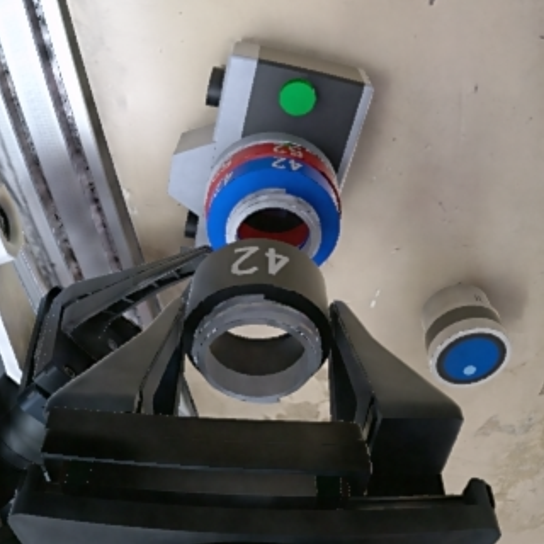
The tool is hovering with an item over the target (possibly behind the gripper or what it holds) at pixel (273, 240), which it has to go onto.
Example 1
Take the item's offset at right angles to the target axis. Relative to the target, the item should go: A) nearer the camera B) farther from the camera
B
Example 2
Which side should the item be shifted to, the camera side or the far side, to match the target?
The far side, 3 mm.
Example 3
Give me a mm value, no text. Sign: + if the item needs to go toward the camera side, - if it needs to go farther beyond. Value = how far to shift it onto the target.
-3
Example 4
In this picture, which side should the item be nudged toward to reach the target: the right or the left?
It should be nudged toward the right.
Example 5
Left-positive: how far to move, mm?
-5 mm
